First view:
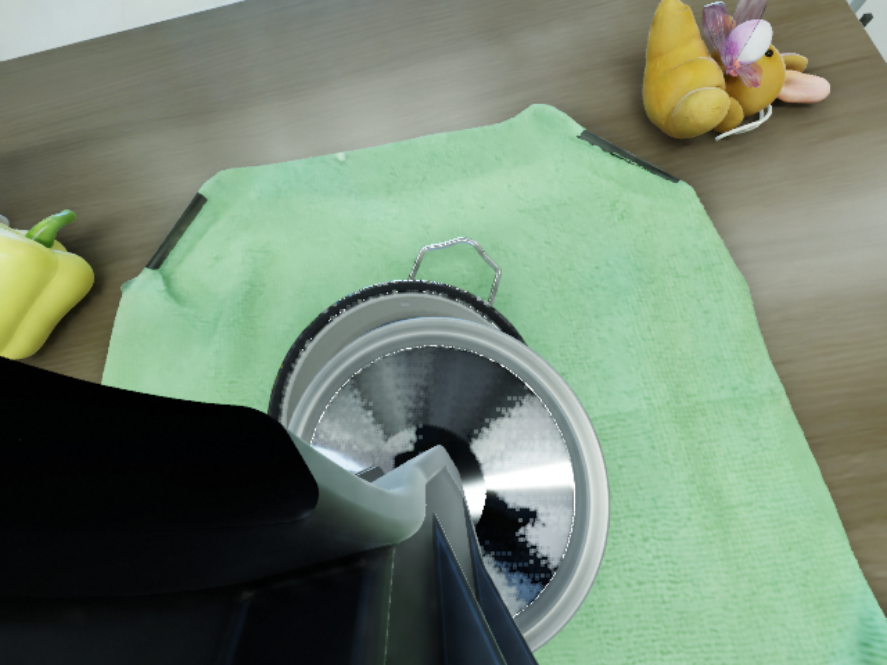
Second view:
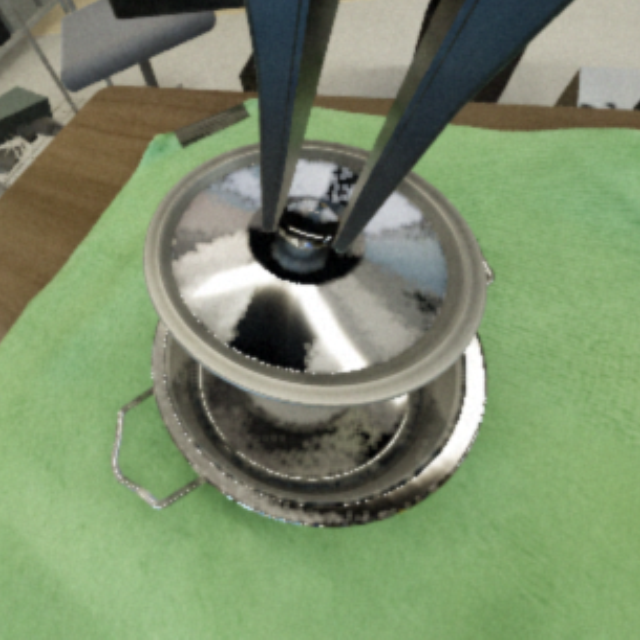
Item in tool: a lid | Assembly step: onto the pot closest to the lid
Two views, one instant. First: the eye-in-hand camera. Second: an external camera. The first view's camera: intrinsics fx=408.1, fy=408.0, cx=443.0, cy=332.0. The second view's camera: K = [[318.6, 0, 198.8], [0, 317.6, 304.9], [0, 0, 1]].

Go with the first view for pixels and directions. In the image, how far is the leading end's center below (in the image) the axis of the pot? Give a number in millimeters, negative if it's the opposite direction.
22.2

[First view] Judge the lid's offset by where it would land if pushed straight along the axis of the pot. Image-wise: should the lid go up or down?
Up

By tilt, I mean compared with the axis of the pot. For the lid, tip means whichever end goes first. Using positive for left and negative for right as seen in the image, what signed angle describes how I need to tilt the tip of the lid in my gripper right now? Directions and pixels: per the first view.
8°

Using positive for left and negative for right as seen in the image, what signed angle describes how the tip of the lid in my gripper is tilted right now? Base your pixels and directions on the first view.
-8°

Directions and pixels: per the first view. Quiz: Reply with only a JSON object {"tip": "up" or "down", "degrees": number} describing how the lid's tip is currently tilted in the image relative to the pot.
{"tip": "up", "degrees": 8}

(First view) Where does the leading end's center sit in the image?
[430, 483]

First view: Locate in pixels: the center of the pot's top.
[402, 411]

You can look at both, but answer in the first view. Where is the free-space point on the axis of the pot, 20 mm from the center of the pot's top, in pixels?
[389, 406]

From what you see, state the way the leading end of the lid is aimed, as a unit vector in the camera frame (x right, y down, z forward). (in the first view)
[0.24, 0.13, 0.96]

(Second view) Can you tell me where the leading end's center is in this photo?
[301, 246]

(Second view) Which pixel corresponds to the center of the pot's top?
[295, 340]

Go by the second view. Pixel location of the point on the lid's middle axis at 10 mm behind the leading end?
[308, 223]

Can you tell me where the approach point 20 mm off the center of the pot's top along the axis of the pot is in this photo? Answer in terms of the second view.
[294, 314]

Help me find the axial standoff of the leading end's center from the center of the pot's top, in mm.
16.2

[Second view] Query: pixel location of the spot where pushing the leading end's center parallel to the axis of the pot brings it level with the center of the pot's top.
[300, 274]

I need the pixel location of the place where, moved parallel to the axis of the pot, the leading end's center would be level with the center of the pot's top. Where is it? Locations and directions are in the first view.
[436, 479]
